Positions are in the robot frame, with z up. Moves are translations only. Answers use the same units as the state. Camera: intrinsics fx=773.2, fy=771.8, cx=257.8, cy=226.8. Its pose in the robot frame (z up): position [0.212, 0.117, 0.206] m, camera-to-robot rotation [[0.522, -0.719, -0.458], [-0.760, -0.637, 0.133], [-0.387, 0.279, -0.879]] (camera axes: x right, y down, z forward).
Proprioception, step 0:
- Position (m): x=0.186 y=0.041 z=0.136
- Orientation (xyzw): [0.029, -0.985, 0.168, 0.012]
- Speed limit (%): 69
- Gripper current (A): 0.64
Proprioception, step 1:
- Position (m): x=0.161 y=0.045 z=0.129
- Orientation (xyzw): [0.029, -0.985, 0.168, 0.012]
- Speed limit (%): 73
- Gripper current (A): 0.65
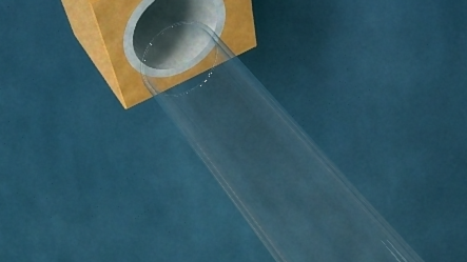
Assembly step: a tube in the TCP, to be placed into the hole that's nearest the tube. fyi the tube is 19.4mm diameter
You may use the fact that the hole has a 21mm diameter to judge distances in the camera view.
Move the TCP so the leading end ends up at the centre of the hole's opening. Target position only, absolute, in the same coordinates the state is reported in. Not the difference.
x=0.165 y=0.050 z=0.127
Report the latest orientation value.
[0.029, -0.985, 0.168, 0.012]
